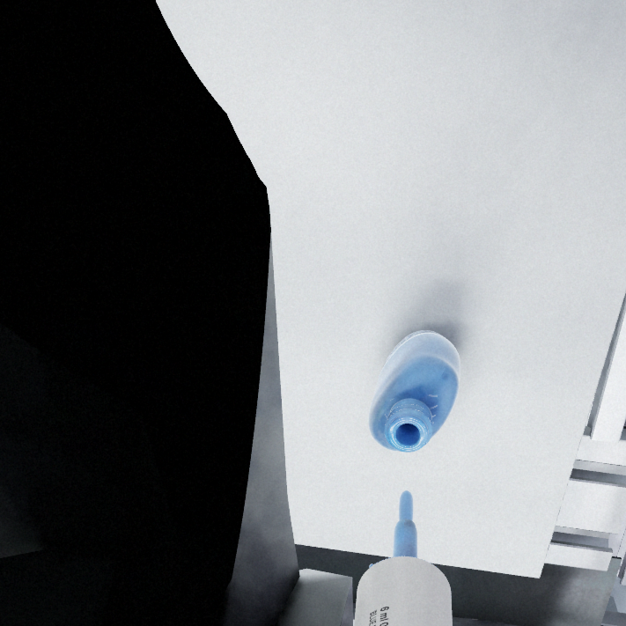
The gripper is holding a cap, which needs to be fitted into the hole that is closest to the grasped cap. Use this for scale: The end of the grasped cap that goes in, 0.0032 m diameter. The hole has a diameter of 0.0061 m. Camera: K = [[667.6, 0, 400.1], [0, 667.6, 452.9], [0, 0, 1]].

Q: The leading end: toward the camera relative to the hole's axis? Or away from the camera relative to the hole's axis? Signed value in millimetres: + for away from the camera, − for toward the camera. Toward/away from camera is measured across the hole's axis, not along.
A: 0

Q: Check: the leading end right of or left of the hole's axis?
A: Right

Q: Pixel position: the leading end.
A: [406, 492]

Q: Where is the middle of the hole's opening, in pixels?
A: [407, 434]

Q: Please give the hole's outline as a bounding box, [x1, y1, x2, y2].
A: [396, 424, 419, 445]

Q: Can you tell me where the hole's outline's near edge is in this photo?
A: [409, 424]

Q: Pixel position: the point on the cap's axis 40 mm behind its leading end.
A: [403, 616]

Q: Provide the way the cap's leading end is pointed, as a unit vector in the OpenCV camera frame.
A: [0.02, -0.47, 0.88]

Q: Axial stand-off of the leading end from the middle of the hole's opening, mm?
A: 30 mm

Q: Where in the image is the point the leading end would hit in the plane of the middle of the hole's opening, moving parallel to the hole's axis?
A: [414, 434]
